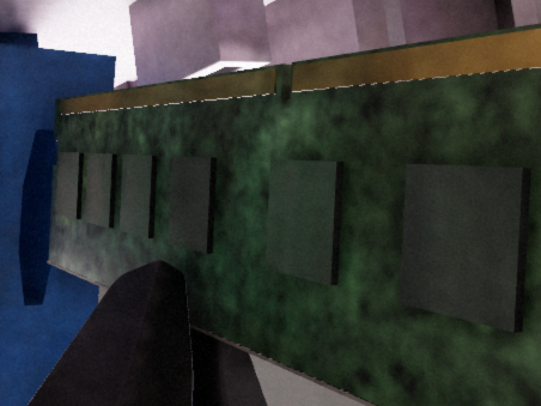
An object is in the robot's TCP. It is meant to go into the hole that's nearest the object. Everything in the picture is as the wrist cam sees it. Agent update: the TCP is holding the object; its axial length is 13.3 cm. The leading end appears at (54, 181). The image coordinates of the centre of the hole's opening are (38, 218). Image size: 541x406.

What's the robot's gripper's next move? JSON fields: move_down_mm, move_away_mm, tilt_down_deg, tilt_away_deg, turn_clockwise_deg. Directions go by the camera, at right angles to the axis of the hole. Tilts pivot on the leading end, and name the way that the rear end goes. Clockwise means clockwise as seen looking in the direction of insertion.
{"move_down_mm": 7.9, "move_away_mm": 3.0, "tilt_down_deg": 3, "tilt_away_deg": 3, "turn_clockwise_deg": 0}
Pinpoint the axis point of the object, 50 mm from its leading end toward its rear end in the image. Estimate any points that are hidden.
(186, 199)
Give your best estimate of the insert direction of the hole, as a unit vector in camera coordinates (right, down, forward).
[-0.42, -0.09, 0.90]
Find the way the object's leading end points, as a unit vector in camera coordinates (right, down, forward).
[-0.39, -0.03, 0.92]
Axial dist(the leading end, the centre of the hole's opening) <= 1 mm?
No
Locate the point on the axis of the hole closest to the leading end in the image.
(53, 224)
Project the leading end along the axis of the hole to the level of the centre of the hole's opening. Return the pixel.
(39, 176)
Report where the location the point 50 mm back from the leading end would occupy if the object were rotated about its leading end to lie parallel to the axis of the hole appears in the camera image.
(196, 223)
